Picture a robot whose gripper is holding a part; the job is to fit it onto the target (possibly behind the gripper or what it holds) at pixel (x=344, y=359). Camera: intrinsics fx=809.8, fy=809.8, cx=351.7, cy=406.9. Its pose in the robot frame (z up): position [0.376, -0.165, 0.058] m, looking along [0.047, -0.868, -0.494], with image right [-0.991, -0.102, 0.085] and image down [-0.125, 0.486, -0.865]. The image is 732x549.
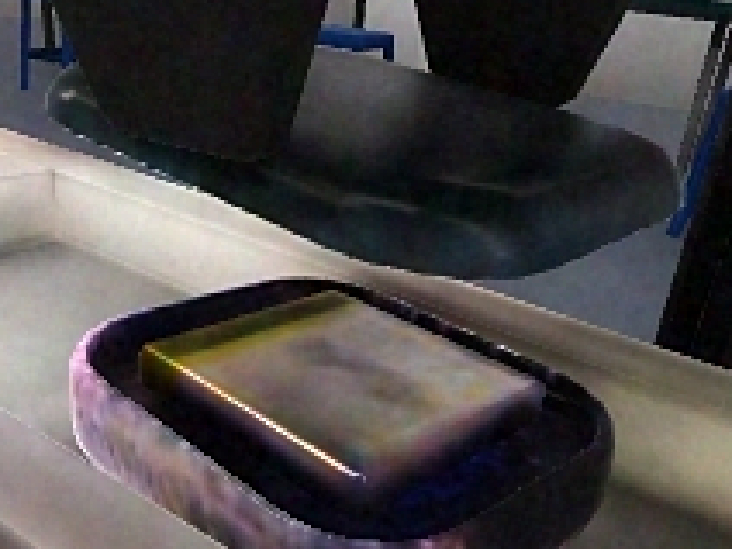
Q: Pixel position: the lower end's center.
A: [364, 148]
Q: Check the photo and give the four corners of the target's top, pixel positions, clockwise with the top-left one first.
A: [131, 341], [333, 281], [553, 377], [361, 482]
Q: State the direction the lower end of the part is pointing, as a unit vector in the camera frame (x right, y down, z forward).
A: [-0.13, 0.84, 0.53]
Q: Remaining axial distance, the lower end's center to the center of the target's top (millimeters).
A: 19 mm
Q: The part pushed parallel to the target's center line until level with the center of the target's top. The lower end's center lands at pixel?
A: [345, 359]
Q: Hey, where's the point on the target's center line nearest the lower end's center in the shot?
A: [363, 148]
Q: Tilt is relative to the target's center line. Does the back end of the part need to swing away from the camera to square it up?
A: Yes
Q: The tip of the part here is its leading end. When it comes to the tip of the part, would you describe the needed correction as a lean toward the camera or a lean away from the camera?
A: Toward
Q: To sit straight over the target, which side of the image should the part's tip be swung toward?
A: Right
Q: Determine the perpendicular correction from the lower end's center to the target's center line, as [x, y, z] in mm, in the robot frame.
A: [0.1, 0.1, 0.0]
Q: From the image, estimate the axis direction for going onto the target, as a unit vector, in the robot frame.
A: [0.00, 0.00, -1.00]
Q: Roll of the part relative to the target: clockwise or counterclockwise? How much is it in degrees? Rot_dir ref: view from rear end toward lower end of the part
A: 3 deg counterclockwise
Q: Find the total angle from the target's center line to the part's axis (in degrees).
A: 4
